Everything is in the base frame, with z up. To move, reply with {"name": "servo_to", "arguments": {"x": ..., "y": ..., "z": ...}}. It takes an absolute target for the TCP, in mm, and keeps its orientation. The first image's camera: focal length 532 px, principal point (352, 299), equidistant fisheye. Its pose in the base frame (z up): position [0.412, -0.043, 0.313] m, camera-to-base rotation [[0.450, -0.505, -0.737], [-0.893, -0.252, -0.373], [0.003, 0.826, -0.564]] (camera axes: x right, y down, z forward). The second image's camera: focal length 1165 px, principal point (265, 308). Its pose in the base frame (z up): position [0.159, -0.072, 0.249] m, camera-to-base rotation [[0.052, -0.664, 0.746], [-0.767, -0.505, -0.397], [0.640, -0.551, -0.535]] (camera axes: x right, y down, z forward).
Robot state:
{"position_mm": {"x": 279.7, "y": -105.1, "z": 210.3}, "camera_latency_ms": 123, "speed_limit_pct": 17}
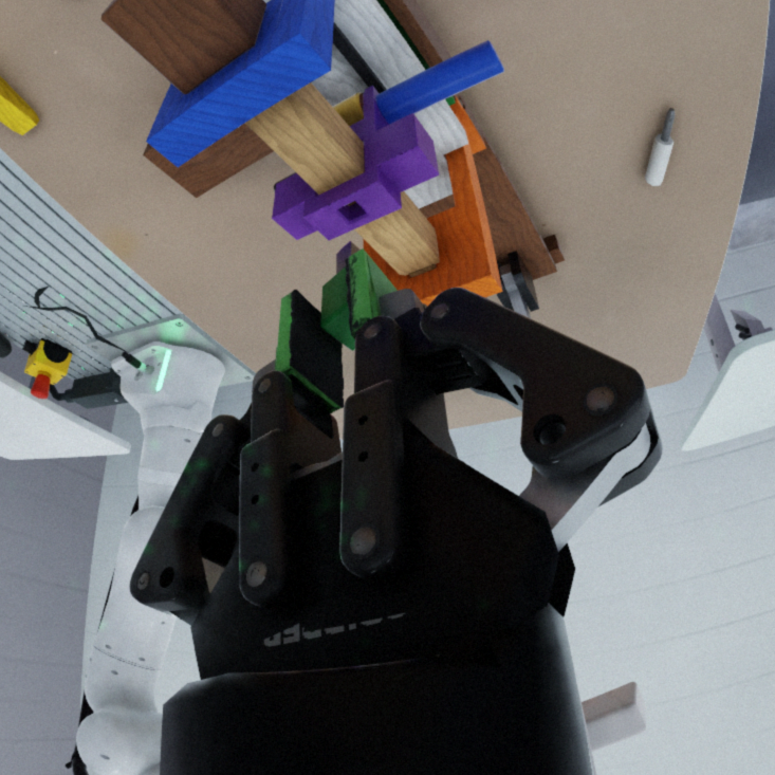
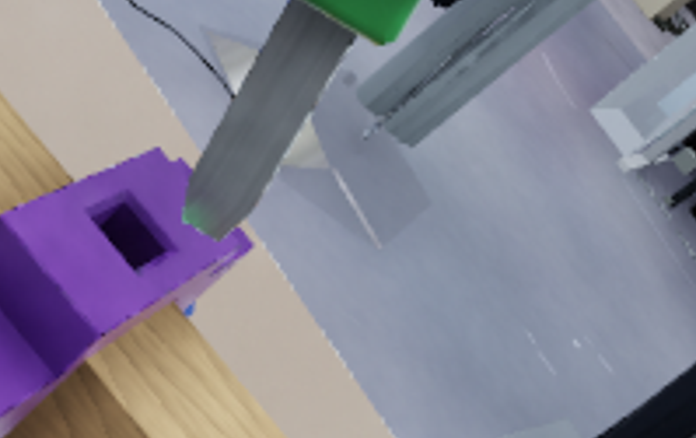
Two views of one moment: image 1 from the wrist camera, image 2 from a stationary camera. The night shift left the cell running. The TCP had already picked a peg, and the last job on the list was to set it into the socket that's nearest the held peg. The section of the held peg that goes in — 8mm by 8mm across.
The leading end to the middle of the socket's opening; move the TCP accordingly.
{"name": "servo_to", "arguments": {"x": 287.4, "y": -102.0, "z": 198.6}}
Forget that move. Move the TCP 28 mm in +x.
{"name": "servo_to", "arguments": {"x": 307.7, "y": -105.1, "z": 210.3}}
